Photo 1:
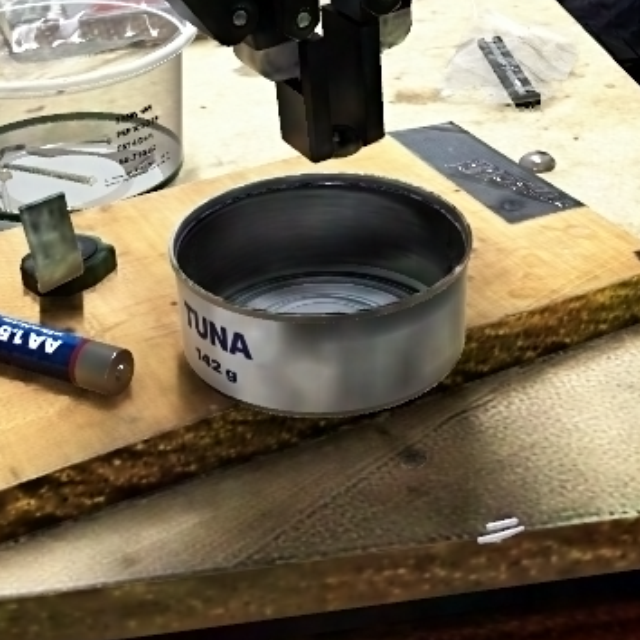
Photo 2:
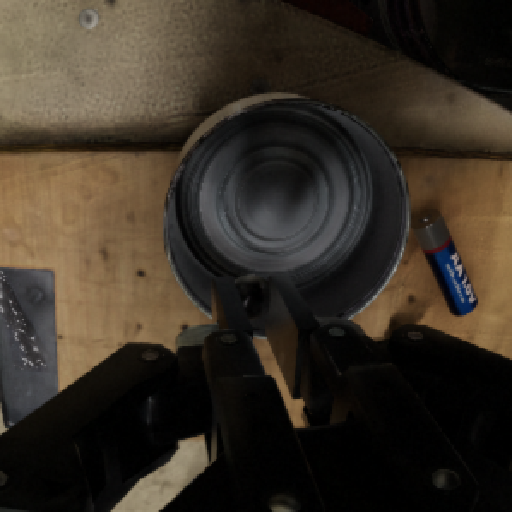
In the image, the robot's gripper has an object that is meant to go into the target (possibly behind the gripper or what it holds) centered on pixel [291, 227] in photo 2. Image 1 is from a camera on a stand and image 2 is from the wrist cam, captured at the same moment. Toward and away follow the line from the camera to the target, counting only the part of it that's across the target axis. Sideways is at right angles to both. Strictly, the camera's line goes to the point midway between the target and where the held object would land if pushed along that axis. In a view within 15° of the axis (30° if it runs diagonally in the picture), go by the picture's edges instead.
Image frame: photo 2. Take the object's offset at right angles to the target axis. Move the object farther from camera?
No
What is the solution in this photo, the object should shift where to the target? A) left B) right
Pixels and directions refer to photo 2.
B
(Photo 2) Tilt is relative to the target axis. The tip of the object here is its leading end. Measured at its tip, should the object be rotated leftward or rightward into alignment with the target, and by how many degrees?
Rightward, 4°
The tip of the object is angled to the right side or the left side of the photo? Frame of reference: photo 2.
It is angled to the left side.
